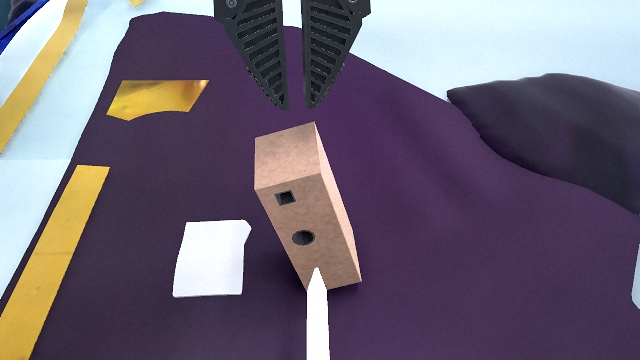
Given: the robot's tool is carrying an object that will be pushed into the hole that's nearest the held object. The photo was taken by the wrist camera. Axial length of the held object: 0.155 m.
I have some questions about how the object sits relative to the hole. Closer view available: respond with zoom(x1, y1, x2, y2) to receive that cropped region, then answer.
zoom(250, 200, 410, 360)
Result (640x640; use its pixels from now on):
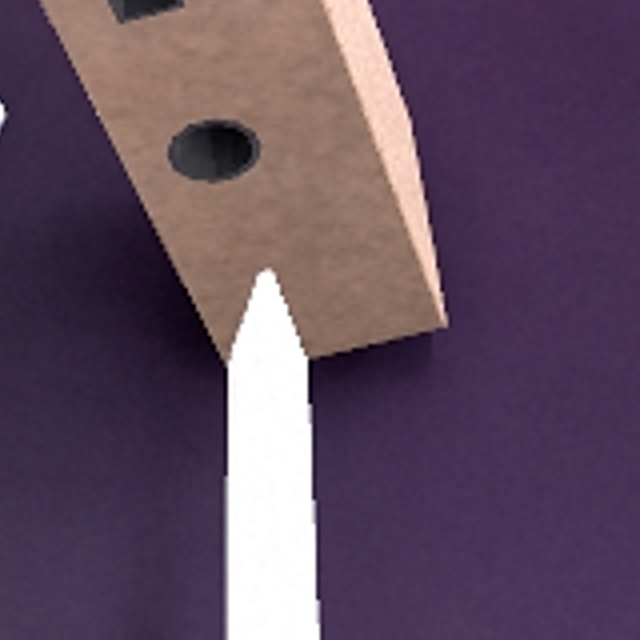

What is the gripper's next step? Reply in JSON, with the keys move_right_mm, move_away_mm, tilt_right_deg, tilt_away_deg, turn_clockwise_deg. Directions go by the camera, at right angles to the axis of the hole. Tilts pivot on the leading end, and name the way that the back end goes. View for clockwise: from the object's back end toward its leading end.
{"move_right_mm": -4.8, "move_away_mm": 6.2, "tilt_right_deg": 3, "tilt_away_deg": 12, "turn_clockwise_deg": 0}
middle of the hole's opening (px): (214,151)
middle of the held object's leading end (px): (265,274)
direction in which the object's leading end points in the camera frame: [-0.02, -0.50, 0.87]
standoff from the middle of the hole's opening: 25 mm
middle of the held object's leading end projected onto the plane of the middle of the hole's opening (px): (249,114)
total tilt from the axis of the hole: 13 degrees
